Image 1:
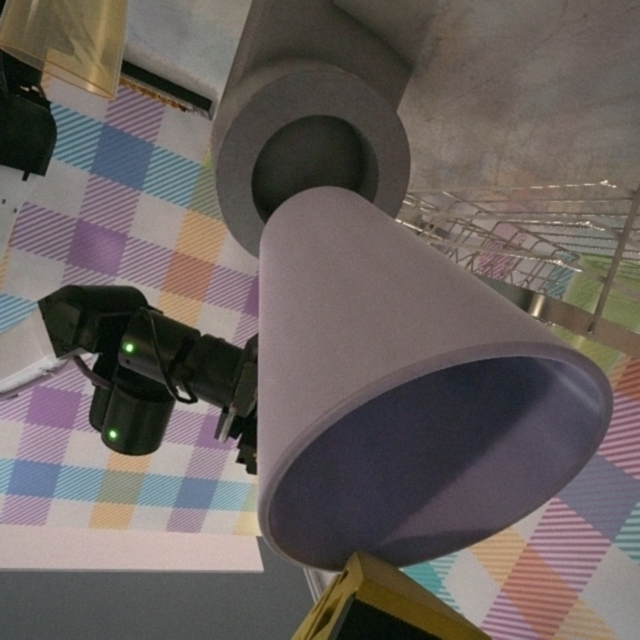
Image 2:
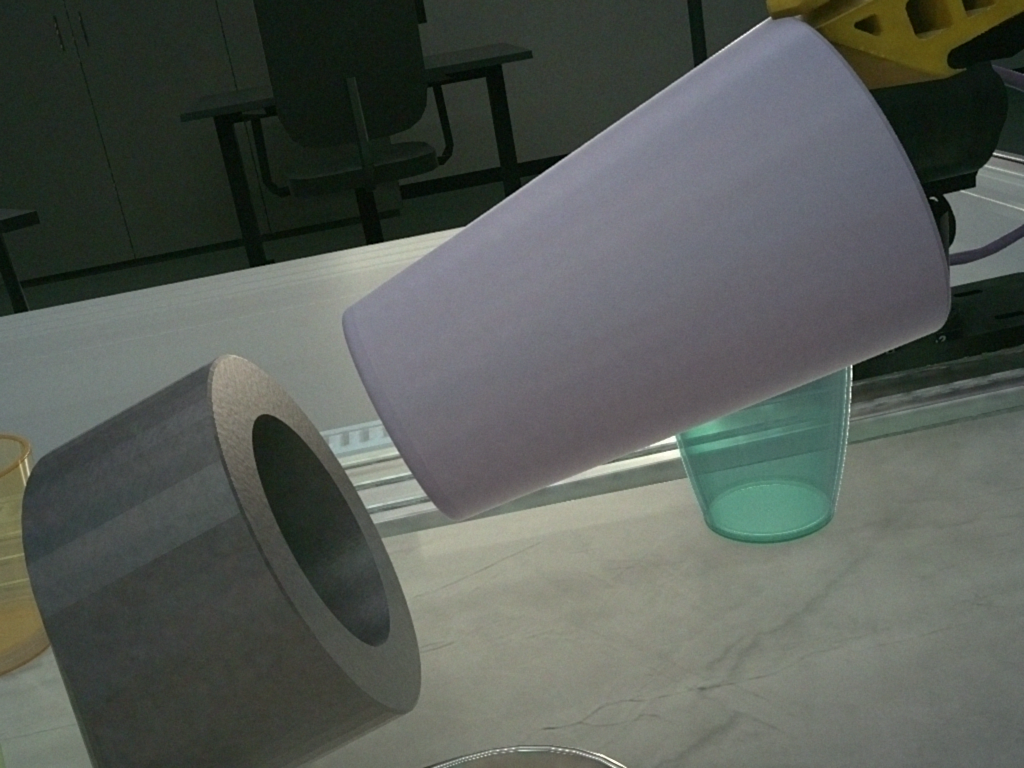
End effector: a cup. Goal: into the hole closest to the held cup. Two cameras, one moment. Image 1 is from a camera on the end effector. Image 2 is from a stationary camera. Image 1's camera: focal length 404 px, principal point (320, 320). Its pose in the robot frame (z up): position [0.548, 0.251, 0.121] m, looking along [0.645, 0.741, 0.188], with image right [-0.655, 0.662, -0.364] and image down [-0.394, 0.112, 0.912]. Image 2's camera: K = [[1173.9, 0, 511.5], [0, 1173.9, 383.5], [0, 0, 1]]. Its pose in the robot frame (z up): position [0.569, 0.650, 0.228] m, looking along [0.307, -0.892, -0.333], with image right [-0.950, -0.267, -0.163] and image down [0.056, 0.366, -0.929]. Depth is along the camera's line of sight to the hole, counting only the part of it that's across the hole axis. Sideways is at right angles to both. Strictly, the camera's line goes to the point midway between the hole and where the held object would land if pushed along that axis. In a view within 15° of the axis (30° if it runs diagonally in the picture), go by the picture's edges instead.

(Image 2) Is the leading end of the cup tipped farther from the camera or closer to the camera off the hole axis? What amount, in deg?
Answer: closer, 2 degrees
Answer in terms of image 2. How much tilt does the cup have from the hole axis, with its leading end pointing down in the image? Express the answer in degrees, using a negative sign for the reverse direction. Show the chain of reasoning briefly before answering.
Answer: Leading end at (399, 417)
50 mm back along its center line: (572, 324)
If it were straight, that would be at (571, 323)
The difference has a component of 1.4 px down in the image
At about 3.97 px/mm, that's 1.4 / 3.97 = 0.4 mm
Its back end leans asin(0.4 / 50) = 0° that way
Final answer: 0
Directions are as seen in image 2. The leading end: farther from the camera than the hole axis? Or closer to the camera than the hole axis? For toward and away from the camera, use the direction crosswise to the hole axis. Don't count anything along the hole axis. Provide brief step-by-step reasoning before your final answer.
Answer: Image 2: leading end at (399, 417), hole at (324, 528)
Image 1: leading end at (322, 247), hole at (317, 186)
Let g be the gap along the axis, d the offset away from image 2's camera, and s the offset downward in image 2
s ≈ -15.9 mm
In image 2 it looks 29.5 mm out along the axis: 0.96 g + 0.27 d + 0.01 s = 29.5
In image 1 it looks 24.9 mm out along the axis: 0.41 g - 0.9 d - 0.16 s = 24.9
Solving: g = 33.6 mm, d = -9.5 mm
Final answer: closer
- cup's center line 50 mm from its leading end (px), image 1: (350, 304)
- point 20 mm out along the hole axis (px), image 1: (326, 200)
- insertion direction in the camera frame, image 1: [-0.24, -0.61, 0.76]
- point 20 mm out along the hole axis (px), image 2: (389, 492)
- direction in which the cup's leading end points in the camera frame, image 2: [-0.88, 0.47, 0.04]
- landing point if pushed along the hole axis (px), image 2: (286, 479)
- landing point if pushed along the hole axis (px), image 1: (307, 218)
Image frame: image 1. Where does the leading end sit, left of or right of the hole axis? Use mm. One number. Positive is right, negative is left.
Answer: -13.1
